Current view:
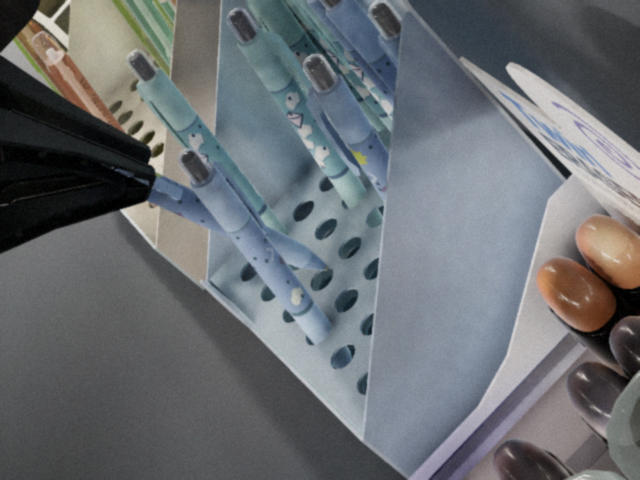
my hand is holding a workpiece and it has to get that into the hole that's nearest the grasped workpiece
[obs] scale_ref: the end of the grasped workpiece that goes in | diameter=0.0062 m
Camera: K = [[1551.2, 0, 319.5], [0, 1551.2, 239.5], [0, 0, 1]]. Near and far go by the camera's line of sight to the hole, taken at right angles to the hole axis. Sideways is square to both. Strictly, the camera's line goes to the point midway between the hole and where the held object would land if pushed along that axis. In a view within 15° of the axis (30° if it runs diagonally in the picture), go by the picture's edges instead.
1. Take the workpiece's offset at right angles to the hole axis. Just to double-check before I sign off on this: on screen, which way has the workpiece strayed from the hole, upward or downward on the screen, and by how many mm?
Upward, 4.6 mm
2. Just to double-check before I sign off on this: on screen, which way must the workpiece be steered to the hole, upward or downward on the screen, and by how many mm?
Downward, 4.6 mm
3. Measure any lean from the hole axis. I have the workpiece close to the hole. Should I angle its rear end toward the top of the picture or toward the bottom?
Top
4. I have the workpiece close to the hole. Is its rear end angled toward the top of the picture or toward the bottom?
Bottom
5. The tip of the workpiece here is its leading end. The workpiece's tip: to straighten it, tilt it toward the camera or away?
Toward, by 7°.
